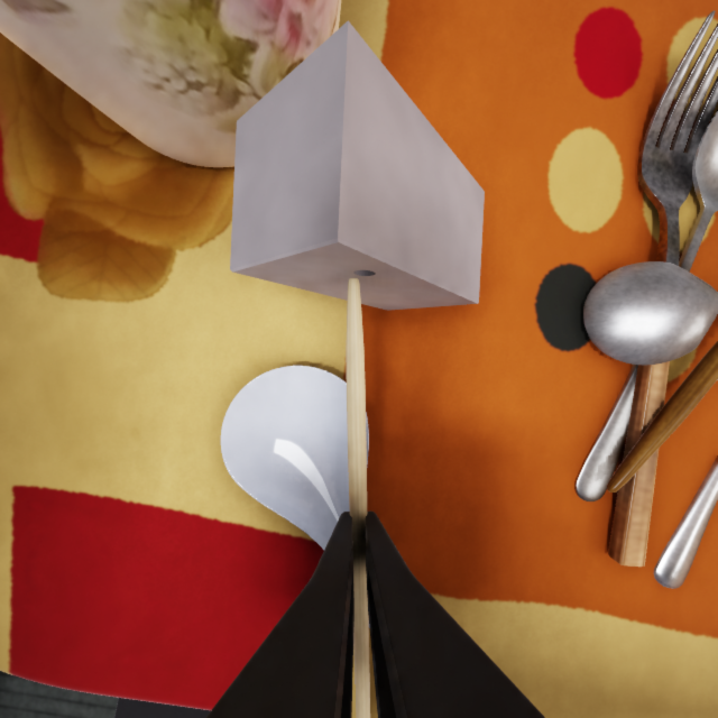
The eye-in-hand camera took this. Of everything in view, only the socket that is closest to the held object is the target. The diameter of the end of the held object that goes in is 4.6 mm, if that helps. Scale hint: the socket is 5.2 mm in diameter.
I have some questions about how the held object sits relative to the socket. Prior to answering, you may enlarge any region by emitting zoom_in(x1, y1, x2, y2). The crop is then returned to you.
zoom_in(310, 250, 430, 370)
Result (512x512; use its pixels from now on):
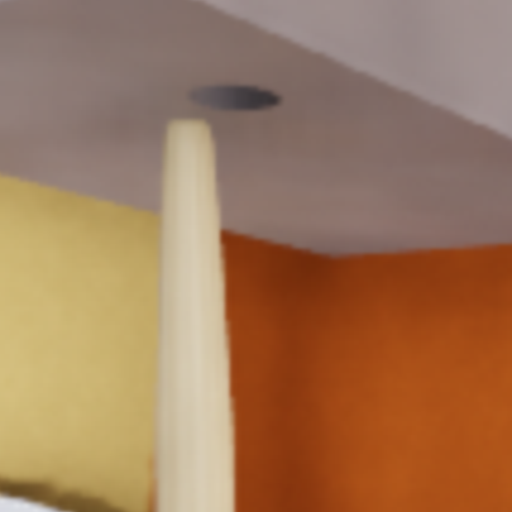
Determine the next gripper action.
Swing the held object's rear end 4 degrees left and 15 degrees towards the camera, pivoting on its leading end. Shift the held object 2.6 mm right and 2.1 mm towards the camera. Then slide it straight in.
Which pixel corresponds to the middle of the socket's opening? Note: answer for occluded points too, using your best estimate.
(233, 98)
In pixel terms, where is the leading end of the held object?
(187, 119)
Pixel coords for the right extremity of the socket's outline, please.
(281, 100)
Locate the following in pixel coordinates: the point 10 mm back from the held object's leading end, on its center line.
(191, 294)
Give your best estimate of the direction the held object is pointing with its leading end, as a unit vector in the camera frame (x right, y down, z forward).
[-0.02, -0.96, -0.27]
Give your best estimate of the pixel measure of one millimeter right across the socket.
18.0
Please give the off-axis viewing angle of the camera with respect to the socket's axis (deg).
75
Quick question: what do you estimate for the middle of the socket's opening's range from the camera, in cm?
7.7 cm
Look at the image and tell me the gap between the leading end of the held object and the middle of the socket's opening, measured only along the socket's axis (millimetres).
0.8
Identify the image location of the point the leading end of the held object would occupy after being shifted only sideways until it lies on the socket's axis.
(233, 112)
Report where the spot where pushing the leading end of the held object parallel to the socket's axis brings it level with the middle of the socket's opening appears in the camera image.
(188, 105)
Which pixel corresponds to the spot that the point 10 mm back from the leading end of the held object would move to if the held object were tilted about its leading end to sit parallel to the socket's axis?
(179, 294)
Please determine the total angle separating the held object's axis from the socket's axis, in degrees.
16
